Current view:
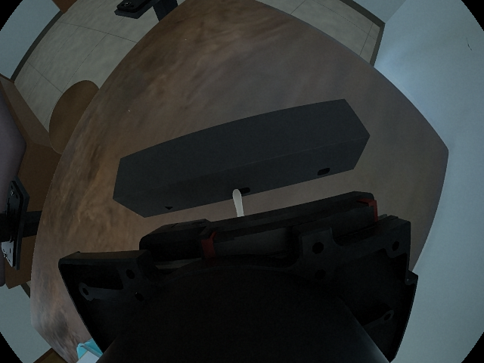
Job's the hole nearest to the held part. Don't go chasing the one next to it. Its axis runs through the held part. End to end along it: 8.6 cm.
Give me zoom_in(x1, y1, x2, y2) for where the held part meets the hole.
zoom_in(180, 160, 280, 260)
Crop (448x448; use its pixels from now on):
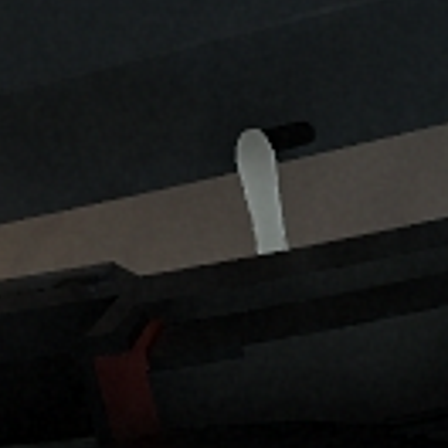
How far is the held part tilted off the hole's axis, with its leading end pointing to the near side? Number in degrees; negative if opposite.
5
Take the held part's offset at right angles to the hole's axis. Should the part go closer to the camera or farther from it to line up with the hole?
Farther
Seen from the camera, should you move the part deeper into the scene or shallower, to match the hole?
Deeper
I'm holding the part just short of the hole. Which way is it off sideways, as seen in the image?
Left.
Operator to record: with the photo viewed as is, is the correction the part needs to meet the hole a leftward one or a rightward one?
Rightward
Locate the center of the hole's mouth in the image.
(284, 137)
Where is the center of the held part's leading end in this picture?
(250, 132)
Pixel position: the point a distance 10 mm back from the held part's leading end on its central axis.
(261, 187)
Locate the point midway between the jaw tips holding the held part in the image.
(296, 371)
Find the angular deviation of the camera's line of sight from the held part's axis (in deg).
68
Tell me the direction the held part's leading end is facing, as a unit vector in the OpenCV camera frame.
[-0.18, -0.89, 0.41]
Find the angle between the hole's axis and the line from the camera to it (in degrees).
63
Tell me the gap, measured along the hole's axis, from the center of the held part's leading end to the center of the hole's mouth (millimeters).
3
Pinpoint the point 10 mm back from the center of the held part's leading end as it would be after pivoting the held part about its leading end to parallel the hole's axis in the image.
(259, 185)
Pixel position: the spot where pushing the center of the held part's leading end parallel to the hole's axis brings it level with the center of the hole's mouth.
(248, 115)
